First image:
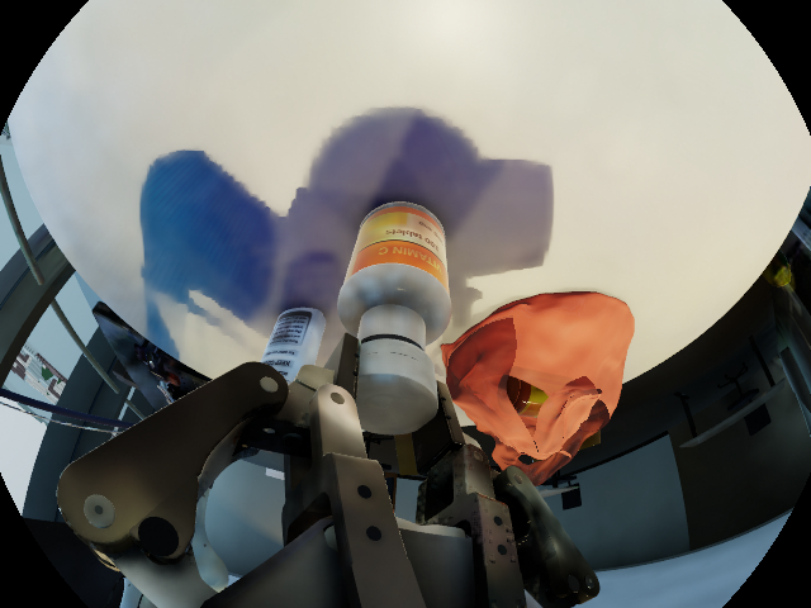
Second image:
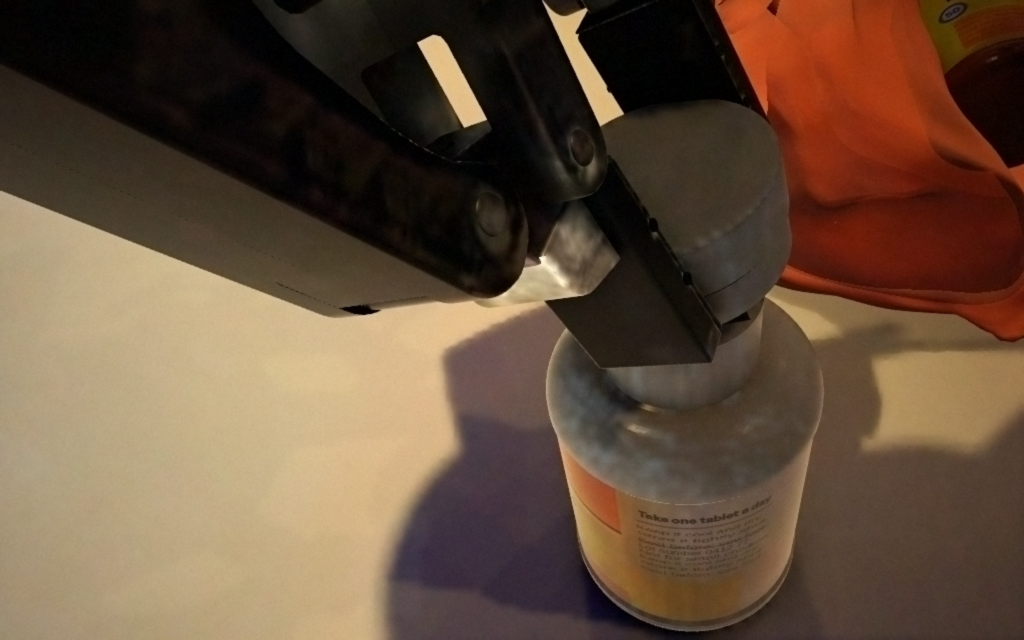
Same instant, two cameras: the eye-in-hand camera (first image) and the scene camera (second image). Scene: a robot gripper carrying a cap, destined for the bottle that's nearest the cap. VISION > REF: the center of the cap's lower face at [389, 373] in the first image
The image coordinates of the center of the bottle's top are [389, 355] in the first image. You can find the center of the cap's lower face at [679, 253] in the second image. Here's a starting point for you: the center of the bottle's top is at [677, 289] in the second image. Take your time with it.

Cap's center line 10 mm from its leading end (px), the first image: [387, 390]
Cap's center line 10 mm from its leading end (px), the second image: [665, 212]
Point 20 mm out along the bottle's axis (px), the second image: [675, 205]
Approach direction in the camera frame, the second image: [0.17, 0.68, 0.71]
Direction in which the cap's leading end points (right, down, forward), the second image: [0.37, 0.63, 0.68]
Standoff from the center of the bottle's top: 8.5 mm
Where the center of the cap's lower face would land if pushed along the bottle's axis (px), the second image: [679, 286]
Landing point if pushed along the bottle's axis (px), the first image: [391, 356]
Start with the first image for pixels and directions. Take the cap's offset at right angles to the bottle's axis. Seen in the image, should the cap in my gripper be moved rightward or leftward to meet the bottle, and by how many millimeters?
Leftward, 0.7 mm
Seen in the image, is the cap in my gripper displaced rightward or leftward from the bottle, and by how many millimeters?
Rightward, 0.7 mm
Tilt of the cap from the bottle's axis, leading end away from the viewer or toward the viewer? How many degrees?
12° away
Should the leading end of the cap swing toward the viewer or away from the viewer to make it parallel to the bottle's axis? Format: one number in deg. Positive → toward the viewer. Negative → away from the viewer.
12
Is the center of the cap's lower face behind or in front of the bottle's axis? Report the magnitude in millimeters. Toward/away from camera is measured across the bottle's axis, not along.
0.6 mm behind
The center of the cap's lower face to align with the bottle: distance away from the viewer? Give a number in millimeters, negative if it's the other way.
-0.6
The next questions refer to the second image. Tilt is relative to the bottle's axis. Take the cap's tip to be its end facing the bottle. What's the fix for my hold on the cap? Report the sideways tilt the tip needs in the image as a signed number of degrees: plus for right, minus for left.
-12°
